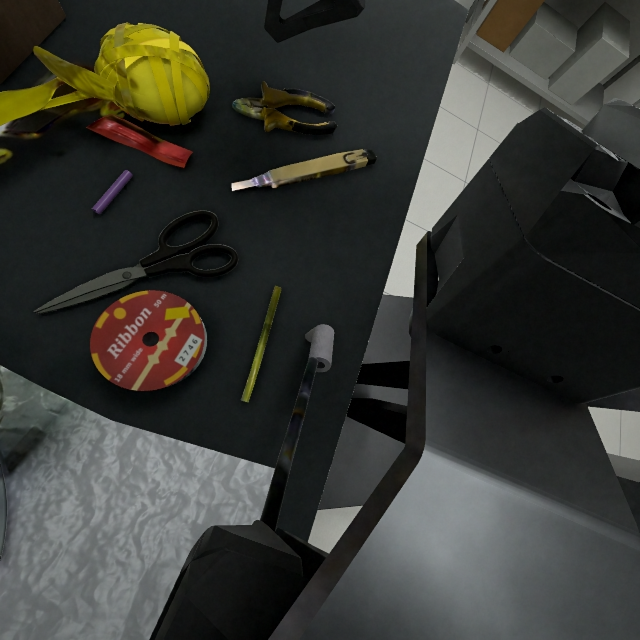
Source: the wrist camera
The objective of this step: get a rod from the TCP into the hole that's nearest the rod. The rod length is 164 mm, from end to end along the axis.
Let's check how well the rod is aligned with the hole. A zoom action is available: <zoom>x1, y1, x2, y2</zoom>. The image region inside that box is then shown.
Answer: <zoom>260, 320, 360, 420</zoom>
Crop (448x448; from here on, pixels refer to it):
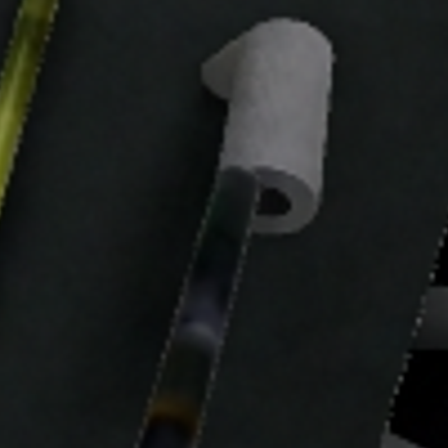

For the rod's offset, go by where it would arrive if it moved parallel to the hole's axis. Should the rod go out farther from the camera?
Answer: Yes

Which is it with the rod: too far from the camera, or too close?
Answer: Too close to the camera, 8 mm.

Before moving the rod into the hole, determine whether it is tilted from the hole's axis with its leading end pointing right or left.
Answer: right

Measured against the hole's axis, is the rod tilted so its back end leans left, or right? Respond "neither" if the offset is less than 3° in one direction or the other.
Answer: left

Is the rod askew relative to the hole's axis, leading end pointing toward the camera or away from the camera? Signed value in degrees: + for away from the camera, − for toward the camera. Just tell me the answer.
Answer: 5

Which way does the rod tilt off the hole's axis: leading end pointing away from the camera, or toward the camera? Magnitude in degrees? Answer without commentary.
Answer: away, 5°
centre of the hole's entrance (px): [266, 201]
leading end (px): [240, 177]
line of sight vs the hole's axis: 51°
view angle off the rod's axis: 45°
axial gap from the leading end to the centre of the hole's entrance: 2 mm
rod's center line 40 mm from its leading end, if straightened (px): [206, 390]
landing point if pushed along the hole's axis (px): [242, 168]
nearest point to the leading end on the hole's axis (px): [264, 210]
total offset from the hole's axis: 9 mm
